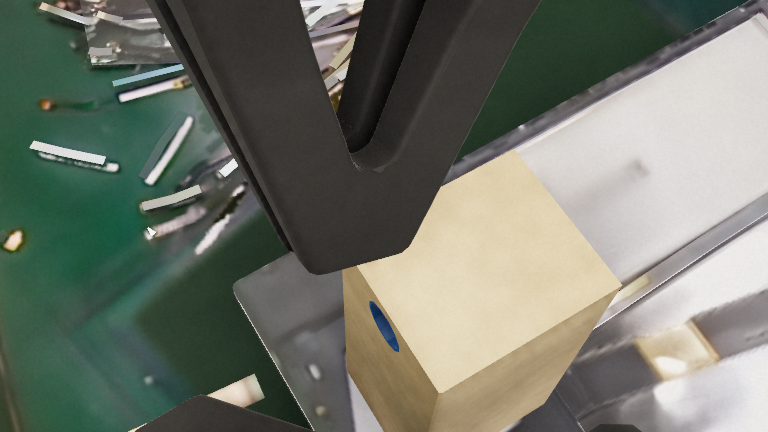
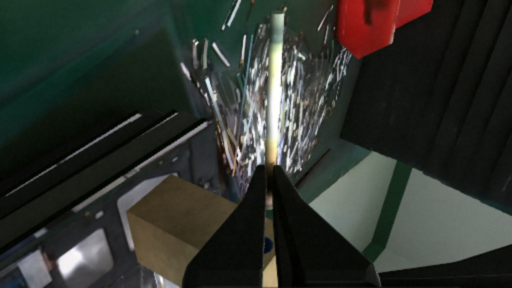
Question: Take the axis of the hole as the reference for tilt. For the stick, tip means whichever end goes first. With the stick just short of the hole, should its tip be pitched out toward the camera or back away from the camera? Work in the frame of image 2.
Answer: Back away from the camera
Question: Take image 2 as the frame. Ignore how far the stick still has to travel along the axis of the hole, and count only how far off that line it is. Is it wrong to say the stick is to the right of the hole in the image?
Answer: No
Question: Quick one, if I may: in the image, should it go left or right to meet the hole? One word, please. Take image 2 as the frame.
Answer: left
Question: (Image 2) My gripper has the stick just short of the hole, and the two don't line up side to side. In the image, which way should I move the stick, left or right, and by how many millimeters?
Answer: Left, 2.5 mm
